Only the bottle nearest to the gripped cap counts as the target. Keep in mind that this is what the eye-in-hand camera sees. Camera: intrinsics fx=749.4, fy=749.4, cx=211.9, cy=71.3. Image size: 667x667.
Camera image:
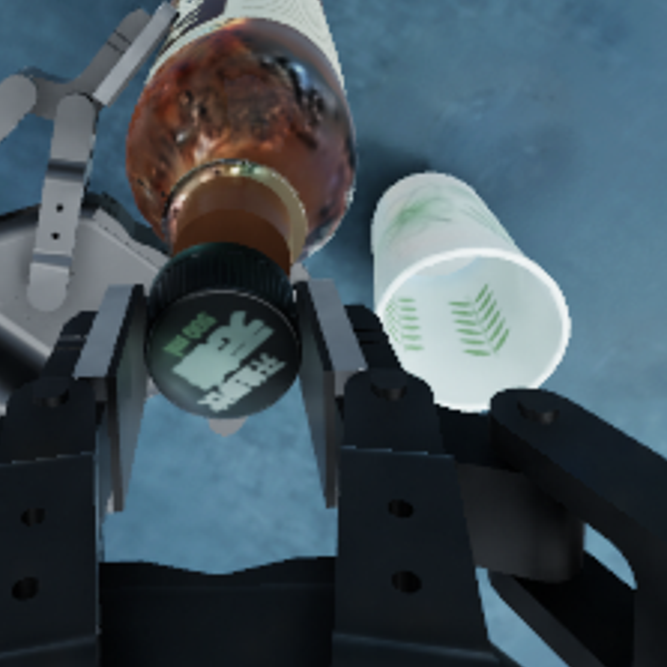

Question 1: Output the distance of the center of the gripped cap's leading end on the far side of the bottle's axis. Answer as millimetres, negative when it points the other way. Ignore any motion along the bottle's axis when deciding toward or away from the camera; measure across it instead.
+8.9
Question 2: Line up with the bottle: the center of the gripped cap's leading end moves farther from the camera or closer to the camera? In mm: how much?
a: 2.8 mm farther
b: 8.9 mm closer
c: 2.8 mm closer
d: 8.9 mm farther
b
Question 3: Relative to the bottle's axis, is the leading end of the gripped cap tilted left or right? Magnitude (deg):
Left, 5 degrees
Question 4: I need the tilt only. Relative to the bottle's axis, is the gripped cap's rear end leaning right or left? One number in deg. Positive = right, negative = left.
+5
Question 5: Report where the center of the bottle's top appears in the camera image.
[231, 262]
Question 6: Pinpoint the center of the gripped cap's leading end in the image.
[221, 306]
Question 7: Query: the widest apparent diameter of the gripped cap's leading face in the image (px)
147 px
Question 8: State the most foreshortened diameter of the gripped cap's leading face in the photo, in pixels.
127 px
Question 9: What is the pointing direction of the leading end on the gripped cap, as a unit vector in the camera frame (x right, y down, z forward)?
[0.01, -0.29, 0.96]
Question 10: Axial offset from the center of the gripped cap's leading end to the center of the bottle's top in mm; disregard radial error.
3.0 mm
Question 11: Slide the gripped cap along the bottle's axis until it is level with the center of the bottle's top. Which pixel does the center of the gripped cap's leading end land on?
[222, 297]
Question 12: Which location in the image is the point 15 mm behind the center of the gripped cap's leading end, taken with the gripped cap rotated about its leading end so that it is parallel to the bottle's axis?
[214, 354]
